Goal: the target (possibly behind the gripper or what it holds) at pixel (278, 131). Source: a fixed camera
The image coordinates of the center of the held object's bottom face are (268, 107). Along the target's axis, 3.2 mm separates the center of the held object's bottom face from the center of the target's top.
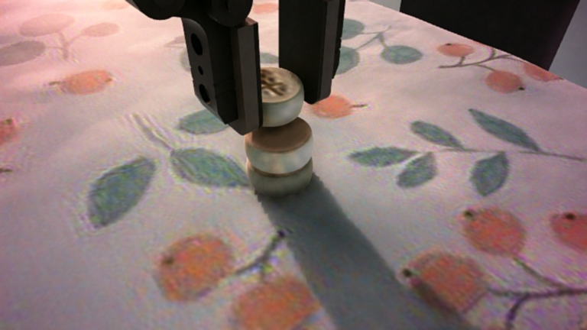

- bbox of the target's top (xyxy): [244, 112, 312, 153]
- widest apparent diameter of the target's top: 68 px
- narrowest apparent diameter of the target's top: 41 px
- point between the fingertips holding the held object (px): (271, 88)
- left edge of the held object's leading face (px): (235, 106)
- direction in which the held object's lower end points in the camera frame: [-0.06, 0.70, 0.71]
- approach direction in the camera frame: [0.01, 0.74, 0.67]
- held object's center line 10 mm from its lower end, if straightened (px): (267, 83)
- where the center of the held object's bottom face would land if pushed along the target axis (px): (269, 114)
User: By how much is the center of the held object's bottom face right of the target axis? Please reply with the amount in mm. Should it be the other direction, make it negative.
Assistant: -3.0
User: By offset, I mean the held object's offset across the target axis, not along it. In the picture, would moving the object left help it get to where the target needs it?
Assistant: No
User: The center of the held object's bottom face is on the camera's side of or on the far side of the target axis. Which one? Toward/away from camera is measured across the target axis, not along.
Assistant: far side
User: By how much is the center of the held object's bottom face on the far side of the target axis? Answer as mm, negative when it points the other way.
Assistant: 10.5
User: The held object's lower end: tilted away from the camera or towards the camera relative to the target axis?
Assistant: away
